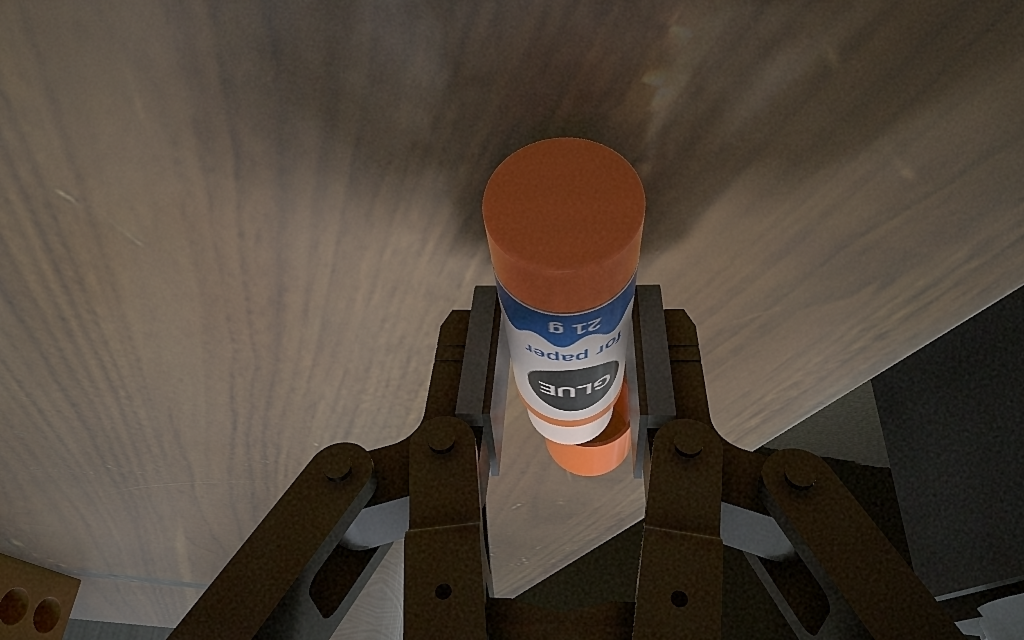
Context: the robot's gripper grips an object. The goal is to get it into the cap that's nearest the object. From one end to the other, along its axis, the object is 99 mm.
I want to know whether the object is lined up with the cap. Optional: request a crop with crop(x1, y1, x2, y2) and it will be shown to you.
crop(320, 110, 710, 500)
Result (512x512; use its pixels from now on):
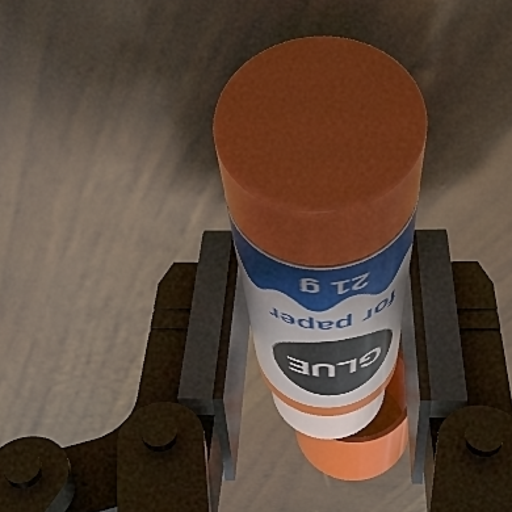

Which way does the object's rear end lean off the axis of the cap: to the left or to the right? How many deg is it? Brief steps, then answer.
Leading end at (328, 384)
50 mm back along its center line: (324, 284)
If it were straight, that would be at (324, 262)
The difference has a component of 0.2 px to the right
At about 5.73 px/mm, that's 0.2 / 5.73 = 0.0 mm
Its rear end leans asin(0.0 / 50) = 0° that way
Answer: 0°

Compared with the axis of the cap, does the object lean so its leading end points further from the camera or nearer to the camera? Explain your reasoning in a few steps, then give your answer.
Leading end at (328, 384)
50 mm back along its center line: (324, 284)
If it were straight, that would be at (324, 262)
The difference has a component of 21.3 px nearer to the camera
At about 4.86 px/mm, that's 21.3 / 4.86 = 4.4 mm
Its rear end leans asin(4.4 / 50) = 5° that way, so its leading end points further from the camera
Answer: Further

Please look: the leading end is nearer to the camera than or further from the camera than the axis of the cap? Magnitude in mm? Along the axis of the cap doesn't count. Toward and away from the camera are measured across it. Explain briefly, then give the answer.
Leading end at (328, 384), cap at (353, 384)
Gap along the axis ≈ 4.2 mm
Pushed straight in, it lands at (328, 393)
Its miss has a component of 9.0 px nearer to the camera
Scale that way ≈ 4.09 px/mm
Offset = 9.0 / 4.09 = 2.2 mm
Answer: 2.2 mm nearer
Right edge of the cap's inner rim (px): (410, 384)
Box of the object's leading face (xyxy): [271, 333, 384, 439]
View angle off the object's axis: 20°
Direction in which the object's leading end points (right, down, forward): [0.08, 0.45, 0.89]
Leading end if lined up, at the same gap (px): (353, 375)
